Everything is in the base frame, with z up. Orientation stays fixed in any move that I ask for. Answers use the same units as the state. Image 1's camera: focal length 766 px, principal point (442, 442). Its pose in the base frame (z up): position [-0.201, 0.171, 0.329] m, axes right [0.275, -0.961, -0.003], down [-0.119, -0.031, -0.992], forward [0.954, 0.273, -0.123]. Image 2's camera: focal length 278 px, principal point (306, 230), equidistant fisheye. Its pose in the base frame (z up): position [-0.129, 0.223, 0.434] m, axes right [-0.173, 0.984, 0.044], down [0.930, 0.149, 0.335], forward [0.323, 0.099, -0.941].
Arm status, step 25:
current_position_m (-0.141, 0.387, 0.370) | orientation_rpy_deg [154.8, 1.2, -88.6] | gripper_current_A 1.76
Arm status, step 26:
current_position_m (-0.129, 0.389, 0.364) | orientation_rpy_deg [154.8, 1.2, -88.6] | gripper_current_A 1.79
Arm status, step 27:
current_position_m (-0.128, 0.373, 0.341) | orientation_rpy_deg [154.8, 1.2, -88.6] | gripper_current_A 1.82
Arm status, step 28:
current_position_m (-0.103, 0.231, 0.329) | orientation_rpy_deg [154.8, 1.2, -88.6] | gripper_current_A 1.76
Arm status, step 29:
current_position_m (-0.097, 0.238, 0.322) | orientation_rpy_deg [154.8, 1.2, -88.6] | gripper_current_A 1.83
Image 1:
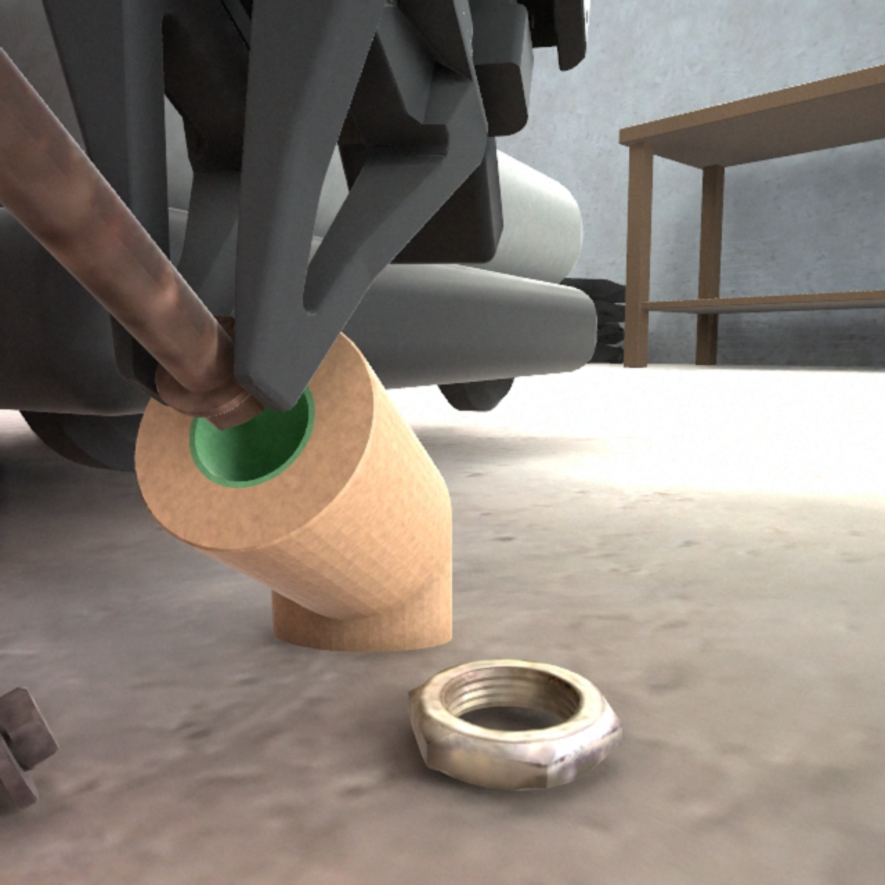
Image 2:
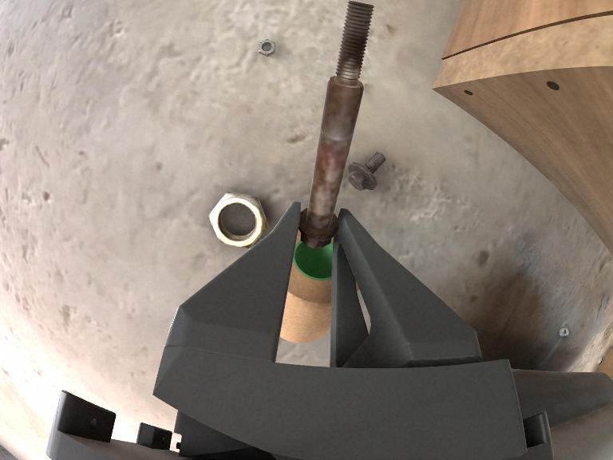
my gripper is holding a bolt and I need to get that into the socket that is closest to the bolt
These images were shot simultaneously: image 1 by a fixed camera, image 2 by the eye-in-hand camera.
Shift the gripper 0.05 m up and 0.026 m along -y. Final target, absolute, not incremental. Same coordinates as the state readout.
(-0.097, 0.212, 0.372)
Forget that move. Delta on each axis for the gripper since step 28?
(0.006, 0.007, -0.007)
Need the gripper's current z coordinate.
0.322
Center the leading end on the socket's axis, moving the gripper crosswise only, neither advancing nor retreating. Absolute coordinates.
(-0.097, 0.242, 0.323)
